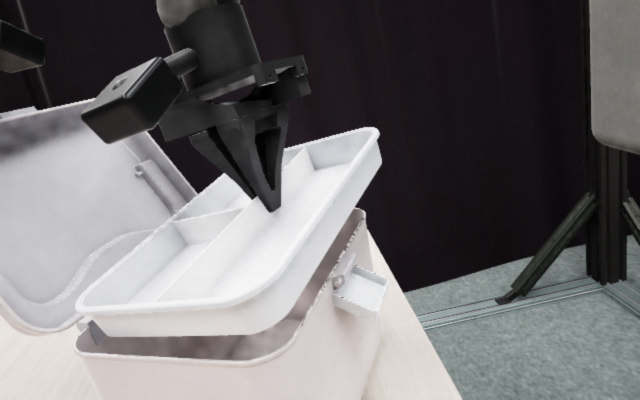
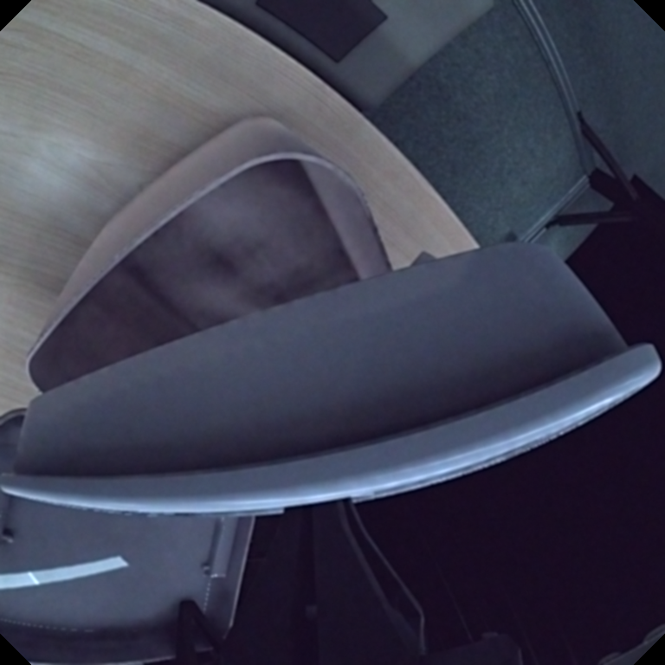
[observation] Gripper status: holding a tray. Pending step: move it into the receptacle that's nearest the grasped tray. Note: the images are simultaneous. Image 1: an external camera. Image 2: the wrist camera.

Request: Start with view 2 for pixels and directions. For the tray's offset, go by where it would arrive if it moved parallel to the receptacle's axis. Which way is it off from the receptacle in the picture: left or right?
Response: Right
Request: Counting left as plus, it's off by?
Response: -21.2 mm
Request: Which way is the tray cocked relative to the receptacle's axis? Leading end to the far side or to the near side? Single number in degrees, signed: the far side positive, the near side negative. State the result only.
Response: -10.0
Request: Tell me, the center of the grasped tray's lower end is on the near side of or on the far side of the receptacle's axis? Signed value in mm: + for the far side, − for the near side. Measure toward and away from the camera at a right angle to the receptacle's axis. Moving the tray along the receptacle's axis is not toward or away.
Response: -7.9
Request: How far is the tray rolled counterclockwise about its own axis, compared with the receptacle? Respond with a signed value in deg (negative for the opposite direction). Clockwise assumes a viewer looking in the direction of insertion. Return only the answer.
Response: -6.3
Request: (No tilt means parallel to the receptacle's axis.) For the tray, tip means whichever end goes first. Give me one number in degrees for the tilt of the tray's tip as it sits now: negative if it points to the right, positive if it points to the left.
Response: -5.4°
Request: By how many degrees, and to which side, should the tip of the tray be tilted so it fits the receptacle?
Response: 5.4° to the left
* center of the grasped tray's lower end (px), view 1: (259, 235)
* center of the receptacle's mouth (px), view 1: (242, 265)
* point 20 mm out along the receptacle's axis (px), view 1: (235, 242)
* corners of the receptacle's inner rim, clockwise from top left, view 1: (58, 351), (225, 217), (369, 206), (277, 363)
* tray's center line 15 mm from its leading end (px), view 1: (251, 218)
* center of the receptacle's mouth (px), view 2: (276, 416)
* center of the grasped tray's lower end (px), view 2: (328, 444)
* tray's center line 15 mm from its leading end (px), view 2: (334, 476)
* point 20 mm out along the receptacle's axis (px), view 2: (283, 451)
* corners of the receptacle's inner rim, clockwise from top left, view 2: (15, 377), (326, 123), (438, 418), (268, 487)
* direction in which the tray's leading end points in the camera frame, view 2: [-0.17, -0.83, 0.53]
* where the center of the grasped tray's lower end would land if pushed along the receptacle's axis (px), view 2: (315, 399)
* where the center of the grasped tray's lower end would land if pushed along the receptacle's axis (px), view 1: (267, 265)
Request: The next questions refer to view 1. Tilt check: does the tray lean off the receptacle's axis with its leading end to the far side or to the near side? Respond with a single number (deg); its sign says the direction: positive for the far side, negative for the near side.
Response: 1.2
